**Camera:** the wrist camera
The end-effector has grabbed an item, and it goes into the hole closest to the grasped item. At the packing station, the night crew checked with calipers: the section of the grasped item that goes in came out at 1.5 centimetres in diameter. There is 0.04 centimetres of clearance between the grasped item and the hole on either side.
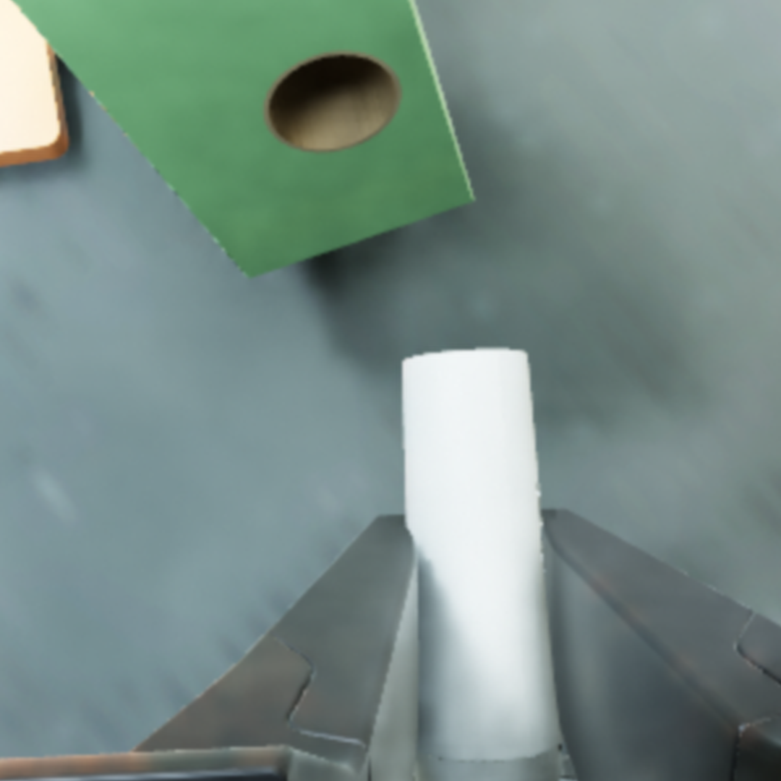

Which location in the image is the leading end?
x=464, y=357

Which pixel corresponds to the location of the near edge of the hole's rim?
x=318, y=58

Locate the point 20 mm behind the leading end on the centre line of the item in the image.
x=474, y=539

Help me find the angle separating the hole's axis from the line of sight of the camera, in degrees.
49

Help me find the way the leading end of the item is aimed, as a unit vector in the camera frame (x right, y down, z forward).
[-0.06, -1.00, 0.01]

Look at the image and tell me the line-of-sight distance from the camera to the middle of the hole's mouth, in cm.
12.2 cm

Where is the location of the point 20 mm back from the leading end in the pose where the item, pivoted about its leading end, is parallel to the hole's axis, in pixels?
x=511, y=528

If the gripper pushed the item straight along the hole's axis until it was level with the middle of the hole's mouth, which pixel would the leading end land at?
x=393, y=99

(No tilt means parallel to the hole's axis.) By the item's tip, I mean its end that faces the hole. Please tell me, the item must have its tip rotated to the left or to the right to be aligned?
To the left.

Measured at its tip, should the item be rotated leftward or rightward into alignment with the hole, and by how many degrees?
Leftward, 11°

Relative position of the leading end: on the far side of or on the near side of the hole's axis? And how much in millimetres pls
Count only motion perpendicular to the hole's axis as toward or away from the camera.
2 mm to the far side

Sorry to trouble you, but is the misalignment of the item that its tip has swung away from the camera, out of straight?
No

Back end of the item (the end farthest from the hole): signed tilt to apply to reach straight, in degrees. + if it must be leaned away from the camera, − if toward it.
-19°
